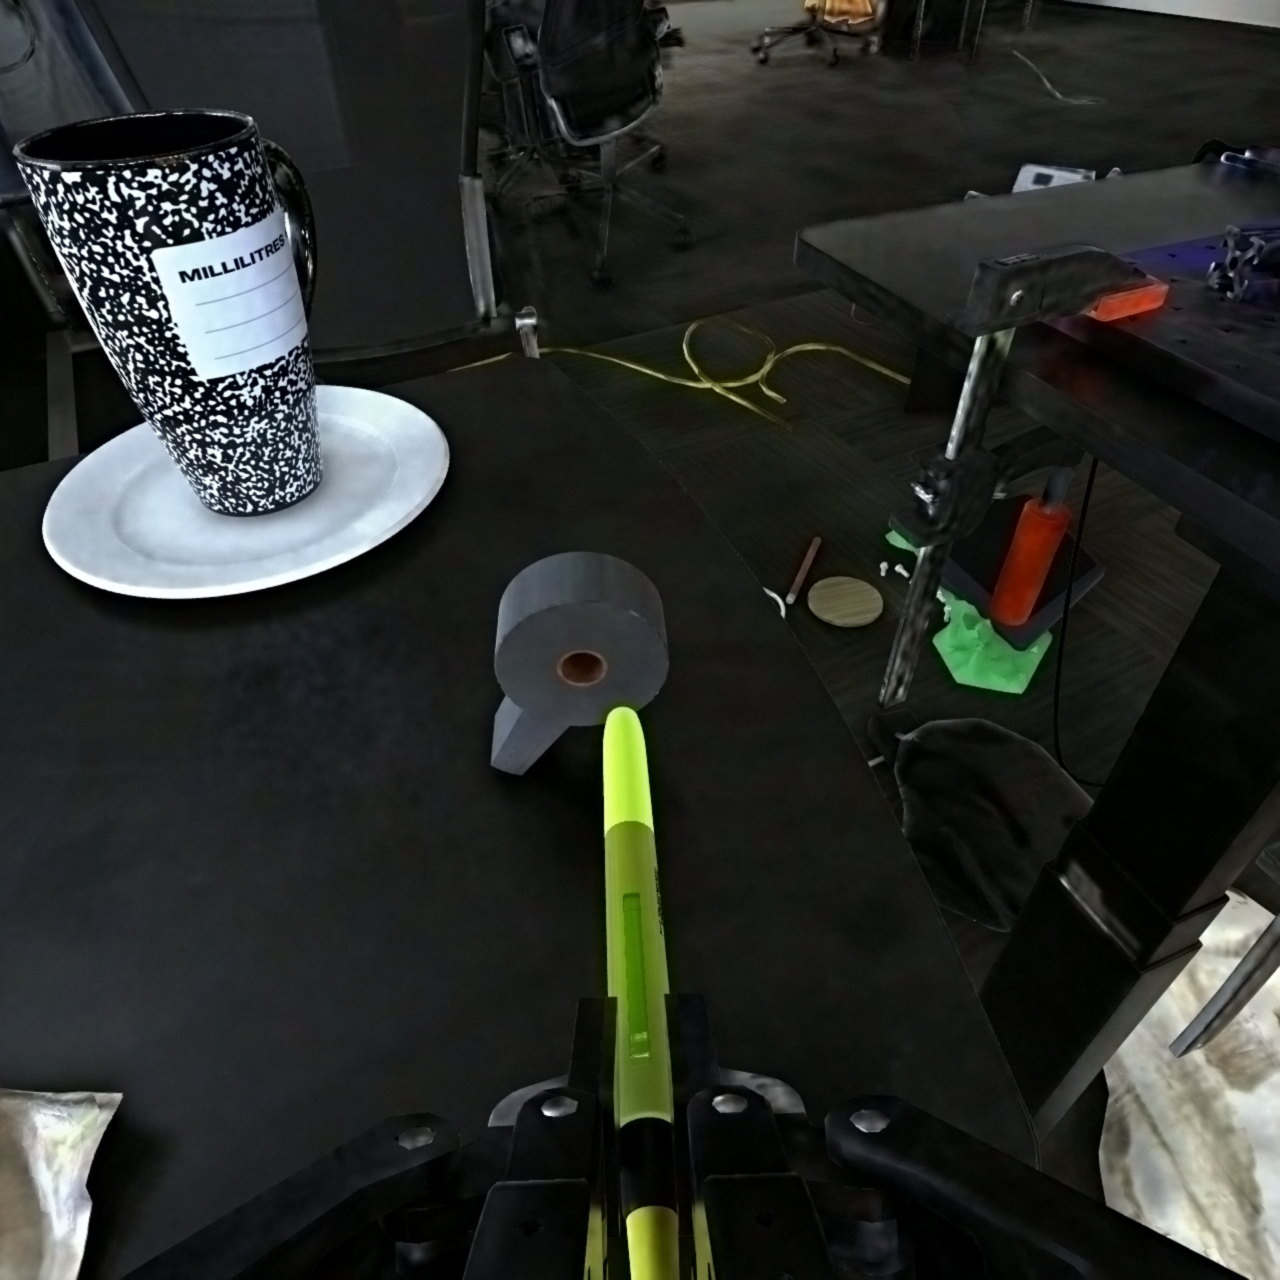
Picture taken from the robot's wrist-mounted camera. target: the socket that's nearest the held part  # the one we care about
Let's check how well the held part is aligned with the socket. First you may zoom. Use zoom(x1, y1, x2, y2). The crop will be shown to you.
zoom(500, 600, 760, 860)
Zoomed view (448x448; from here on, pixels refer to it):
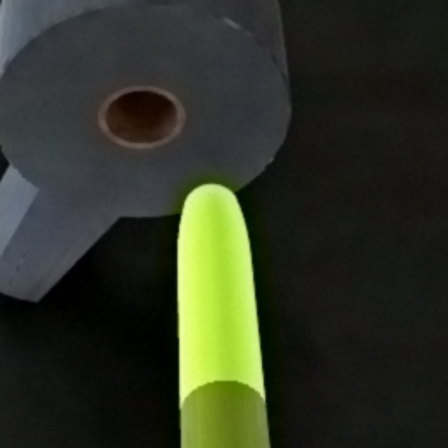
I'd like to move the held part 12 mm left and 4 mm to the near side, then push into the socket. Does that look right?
Not yet. Tilt the held part's tail end 11 degrees to the far side, pivoting on its leading end. Then make that move, and guide it straight in.
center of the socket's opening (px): (141, 117)
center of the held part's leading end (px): (211, 202)
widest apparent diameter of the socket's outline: 73 px
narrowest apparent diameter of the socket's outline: 52 px
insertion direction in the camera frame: [-0.06, -0.67, 0.74]
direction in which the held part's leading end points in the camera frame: [-0.05, -0.52, 0.85]
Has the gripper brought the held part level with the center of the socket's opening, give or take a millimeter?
no
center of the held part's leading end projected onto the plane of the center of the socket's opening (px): (206, 130)
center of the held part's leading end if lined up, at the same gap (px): (143, 189)
